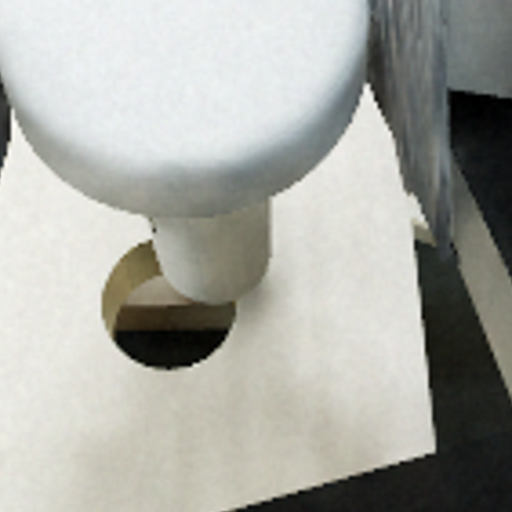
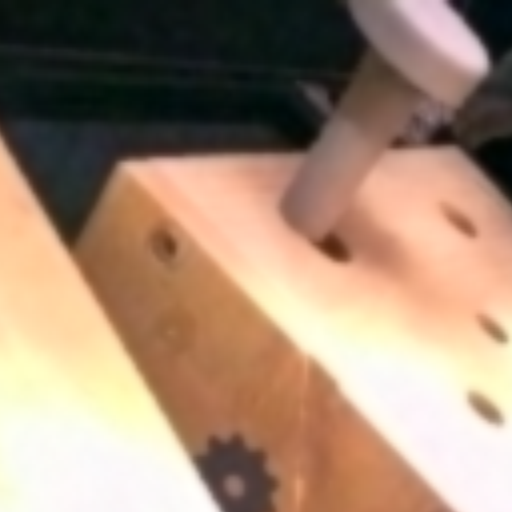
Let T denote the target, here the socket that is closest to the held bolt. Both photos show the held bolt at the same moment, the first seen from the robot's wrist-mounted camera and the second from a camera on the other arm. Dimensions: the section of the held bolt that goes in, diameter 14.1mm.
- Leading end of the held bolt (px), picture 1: [214, 251]
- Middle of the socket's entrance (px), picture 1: [168, 301]
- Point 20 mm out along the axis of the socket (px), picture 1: [152, 235]
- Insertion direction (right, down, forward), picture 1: [0.12, 0.57, 0.82]
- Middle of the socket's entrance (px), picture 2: [324, 239]
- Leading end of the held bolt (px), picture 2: [300, 222]
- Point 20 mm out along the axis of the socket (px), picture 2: [370, 172]
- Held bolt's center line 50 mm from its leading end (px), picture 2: [419, 38]
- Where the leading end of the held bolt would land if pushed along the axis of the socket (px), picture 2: [298, 224]
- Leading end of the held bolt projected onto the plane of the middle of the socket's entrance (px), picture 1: [215, 253]

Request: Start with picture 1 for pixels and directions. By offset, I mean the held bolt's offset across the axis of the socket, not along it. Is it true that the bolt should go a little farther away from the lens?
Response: No

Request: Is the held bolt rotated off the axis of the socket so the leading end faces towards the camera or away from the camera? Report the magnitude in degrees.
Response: Towards, 1°
